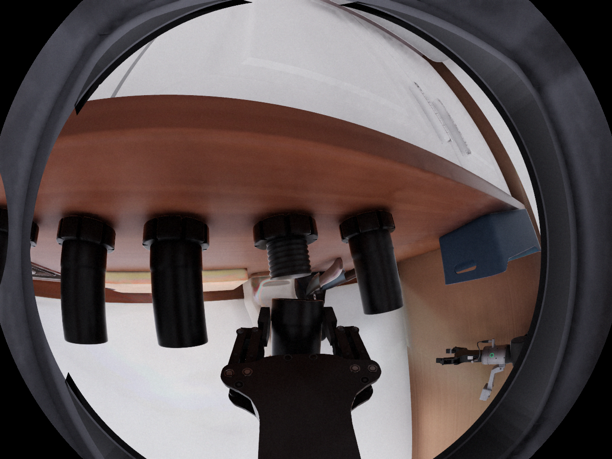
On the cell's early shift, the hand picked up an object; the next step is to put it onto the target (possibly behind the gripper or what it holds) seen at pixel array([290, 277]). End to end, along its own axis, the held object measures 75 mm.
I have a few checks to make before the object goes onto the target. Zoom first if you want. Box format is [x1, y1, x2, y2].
[200, 230, 340, 370]
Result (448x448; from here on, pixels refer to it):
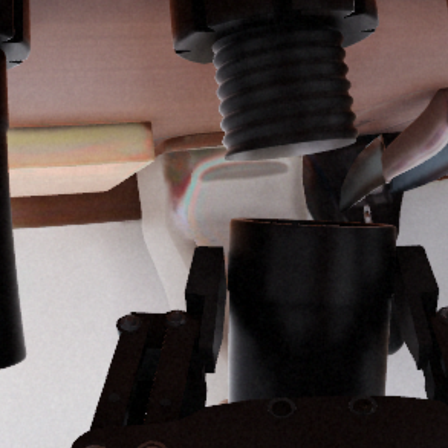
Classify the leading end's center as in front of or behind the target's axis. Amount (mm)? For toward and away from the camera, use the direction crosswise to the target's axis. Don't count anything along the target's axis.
Can't tell exactly from this view: somewhere between 5 mm in front and 13 mm behind. I'd look again from closer, or from another side.
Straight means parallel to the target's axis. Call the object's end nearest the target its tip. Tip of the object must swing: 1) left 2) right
1
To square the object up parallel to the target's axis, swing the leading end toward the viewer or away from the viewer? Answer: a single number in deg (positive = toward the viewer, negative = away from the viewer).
-1
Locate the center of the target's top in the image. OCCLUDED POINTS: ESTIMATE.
[291, 151]
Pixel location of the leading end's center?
[313, 222]
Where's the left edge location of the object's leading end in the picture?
[230, 217]
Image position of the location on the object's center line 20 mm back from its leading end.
[310, 297]
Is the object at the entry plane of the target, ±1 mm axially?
No
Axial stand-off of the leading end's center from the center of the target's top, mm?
19 mm
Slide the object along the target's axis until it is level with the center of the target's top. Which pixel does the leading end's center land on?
[302, 150]
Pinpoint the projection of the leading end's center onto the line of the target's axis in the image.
[301, 224]
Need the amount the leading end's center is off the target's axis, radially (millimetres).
4 mm
